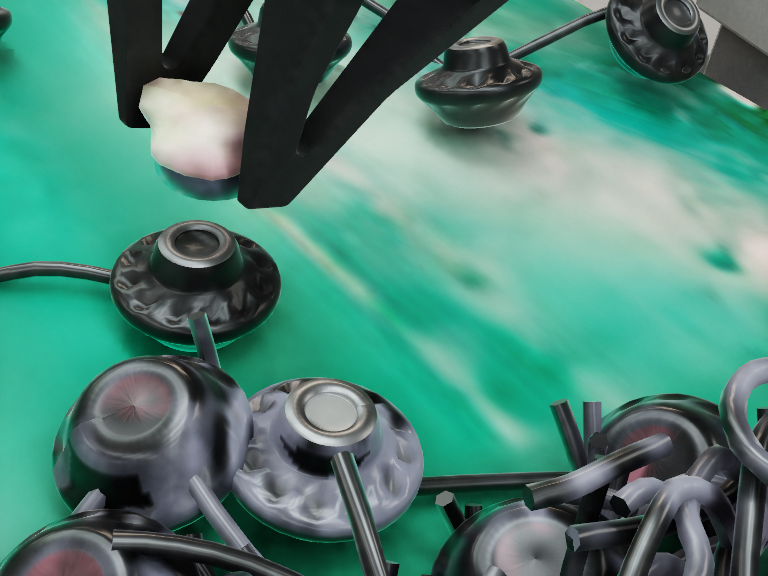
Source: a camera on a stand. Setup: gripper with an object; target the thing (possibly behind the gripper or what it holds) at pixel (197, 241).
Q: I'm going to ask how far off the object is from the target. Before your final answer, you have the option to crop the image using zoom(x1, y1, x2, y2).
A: zoom(60, 40, 340, 320)
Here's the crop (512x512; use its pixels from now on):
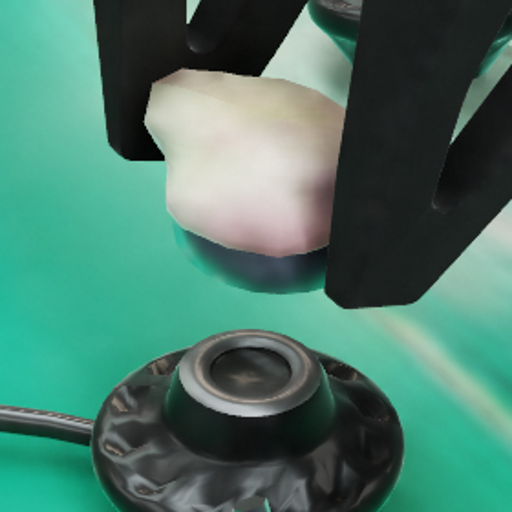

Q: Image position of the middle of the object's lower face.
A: (277, 227)

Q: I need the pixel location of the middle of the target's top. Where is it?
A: (250, 367)

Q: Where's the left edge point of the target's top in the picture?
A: (176, 366)

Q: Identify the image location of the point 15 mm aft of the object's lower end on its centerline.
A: (279, 127)

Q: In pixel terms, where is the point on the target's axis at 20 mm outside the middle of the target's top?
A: (252, 238)

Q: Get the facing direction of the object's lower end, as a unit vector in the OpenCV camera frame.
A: [-0.13, 0.70, 0.70]

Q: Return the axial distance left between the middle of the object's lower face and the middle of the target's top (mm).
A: 20 mm

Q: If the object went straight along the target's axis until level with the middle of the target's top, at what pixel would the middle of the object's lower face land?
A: (274, 354)

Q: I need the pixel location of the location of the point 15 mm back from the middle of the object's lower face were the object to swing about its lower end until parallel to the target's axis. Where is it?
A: (279, 121)

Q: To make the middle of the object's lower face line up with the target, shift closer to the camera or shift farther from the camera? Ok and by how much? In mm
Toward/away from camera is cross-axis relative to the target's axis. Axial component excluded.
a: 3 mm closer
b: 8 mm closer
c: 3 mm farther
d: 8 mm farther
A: a

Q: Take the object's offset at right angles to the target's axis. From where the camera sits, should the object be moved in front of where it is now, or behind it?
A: in front

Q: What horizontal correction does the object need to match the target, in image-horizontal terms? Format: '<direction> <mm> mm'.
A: left 3 mm

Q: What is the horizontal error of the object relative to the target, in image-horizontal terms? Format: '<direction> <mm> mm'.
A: right 3 mm

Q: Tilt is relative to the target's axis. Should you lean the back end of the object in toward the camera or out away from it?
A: away

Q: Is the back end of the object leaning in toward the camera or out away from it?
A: toward
